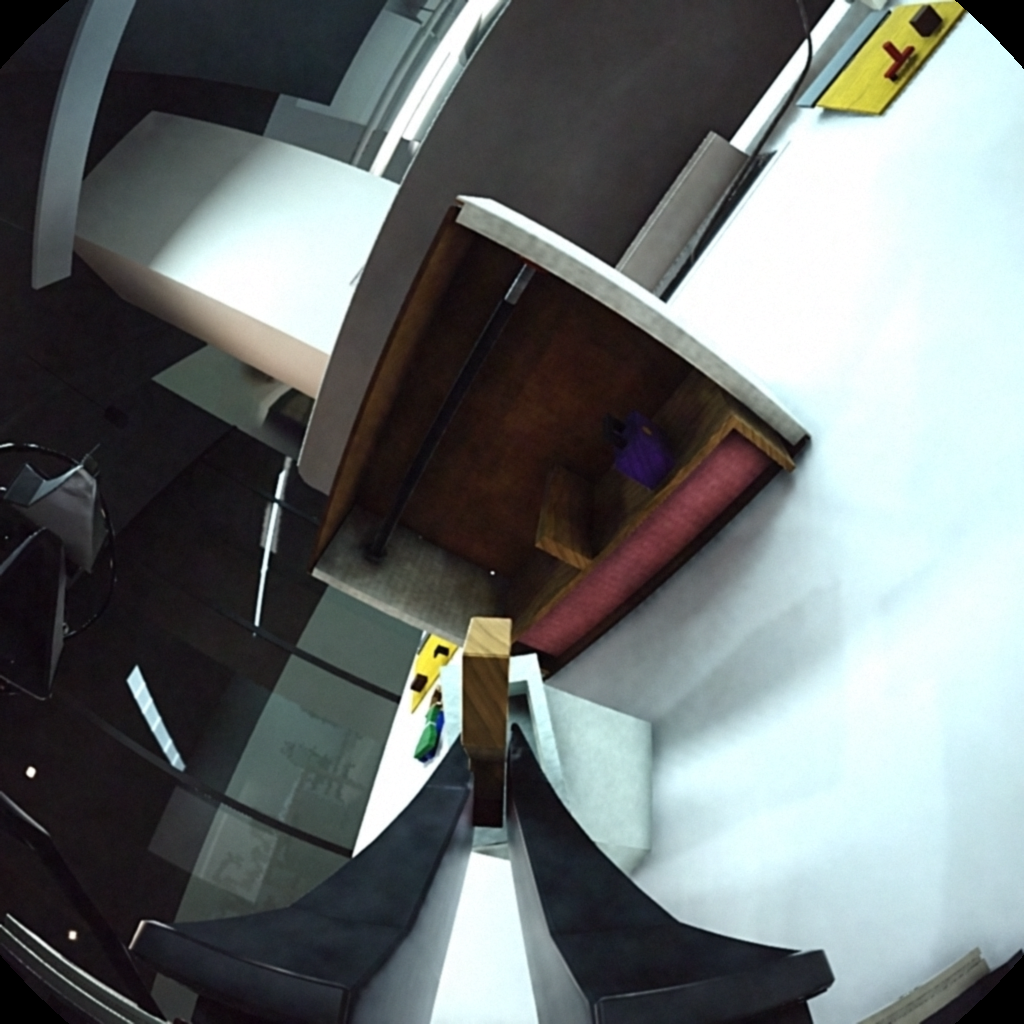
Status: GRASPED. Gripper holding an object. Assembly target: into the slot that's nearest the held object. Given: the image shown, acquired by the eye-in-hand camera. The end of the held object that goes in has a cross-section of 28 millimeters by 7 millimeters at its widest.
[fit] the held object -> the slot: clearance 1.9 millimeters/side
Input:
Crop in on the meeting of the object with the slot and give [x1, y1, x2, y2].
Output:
[260, 540, 640, 920]
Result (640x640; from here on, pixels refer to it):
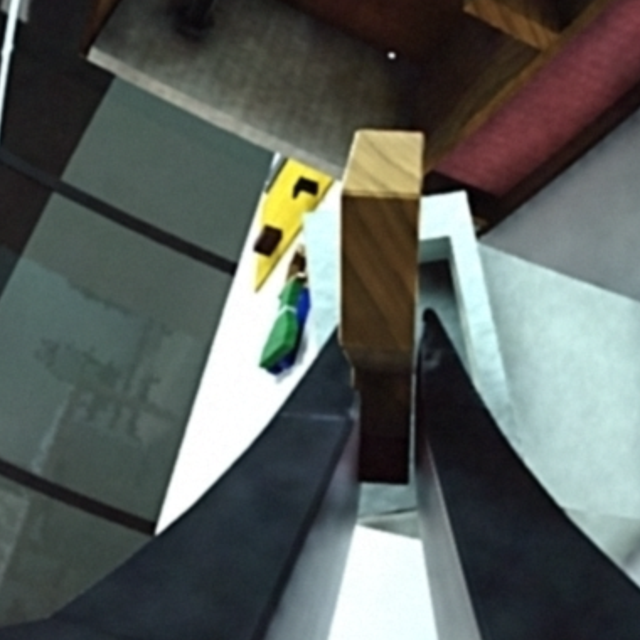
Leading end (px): [393, 328]
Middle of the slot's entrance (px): [436, 319]
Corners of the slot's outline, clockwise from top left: [392, 243], [450, 234], [483, 399], [420, 409]
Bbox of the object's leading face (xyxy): [365, 245, 419, 415]
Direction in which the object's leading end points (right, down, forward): [-0.02, 0.62, 0.79]
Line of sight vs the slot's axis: 16°
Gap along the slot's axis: 13.8 mm
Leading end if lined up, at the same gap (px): [437, 296]
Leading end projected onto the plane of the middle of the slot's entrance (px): [396, 349]

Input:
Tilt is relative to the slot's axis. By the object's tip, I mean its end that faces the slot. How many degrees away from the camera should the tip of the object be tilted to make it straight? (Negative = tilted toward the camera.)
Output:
-5°

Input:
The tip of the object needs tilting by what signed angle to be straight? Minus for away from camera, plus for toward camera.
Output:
+5°

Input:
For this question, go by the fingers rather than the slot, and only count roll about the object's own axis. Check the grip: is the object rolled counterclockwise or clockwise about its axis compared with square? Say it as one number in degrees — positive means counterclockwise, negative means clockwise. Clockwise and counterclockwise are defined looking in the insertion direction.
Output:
-1

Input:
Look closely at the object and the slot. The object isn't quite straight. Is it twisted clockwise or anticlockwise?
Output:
clockwise

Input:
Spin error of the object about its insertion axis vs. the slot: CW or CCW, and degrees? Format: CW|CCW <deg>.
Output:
CW 12

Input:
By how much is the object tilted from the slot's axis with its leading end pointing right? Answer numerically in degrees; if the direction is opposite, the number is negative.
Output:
-1

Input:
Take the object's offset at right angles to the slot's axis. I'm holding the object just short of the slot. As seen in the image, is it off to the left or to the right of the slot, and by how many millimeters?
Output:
To the left, 7.2 mm

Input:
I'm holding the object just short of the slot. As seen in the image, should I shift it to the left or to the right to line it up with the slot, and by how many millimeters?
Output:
To the right, 7.2 mm

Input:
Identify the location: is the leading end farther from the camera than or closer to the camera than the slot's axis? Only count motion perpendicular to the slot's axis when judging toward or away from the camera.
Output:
Closer

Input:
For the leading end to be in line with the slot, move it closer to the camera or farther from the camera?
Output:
Farther
